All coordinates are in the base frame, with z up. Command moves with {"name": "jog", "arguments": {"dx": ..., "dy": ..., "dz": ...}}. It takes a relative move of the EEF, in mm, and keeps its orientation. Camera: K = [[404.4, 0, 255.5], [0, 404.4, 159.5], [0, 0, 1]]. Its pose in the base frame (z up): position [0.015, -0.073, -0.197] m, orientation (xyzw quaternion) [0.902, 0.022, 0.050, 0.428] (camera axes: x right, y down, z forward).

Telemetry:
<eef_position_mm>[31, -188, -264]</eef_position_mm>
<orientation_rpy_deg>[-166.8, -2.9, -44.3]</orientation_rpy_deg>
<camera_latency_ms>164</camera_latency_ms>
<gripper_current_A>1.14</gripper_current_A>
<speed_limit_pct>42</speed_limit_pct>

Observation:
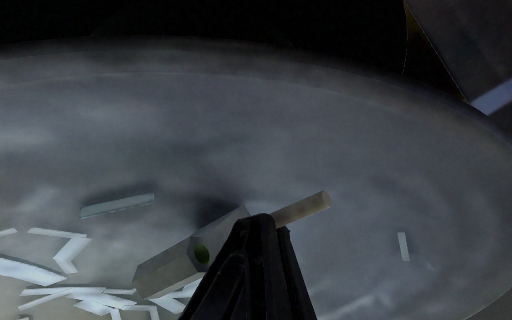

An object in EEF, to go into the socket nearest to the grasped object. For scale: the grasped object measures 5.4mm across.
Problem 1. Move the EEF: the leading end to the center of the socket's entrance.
{"name": "jog", "arguments": {"dx": -11, "dy": -7, "dz": 2}}

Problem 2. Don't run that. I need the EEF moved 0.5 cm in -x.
{"name": "jog", "arguments": {"dx": -5, "dy": 0, "dz": 0}}

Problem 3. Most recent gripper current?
1.14 A
